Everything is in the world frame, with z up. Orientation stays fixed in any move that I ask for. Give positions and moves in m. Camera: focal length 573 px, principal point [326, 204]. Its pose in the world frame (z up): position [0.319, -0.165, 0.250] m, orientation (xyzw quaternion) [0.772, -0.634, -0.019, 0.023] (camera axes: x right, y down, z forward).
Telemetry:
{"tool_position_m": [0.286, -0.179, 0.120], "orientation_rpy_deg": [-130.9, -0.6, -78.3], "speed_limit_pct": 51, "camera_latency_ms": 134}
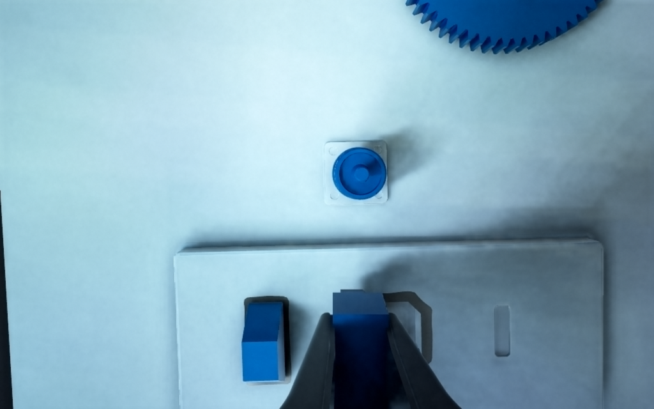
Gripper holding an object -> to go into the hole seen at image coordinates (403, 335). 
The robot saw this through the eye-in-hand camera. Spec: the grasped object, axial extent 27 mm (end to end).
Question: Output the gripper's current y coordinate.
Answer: -0.179 m
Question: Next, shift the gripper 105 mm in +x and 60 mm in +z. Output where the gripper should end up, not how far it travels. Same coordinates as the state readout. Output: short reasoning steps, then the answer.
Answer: Now at [0.286, -0.179, 0.120]
Move by [0.105, 0.000, 0.060]
x: 0.286 + 0.105 = 0.391
y: -0.179 + 0.000 = -0.179
z: 0.120 + 0.060 = 0.180
Final answer: [0.391, -0.179, 0.180]
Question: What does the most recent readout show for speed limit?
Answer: 51%
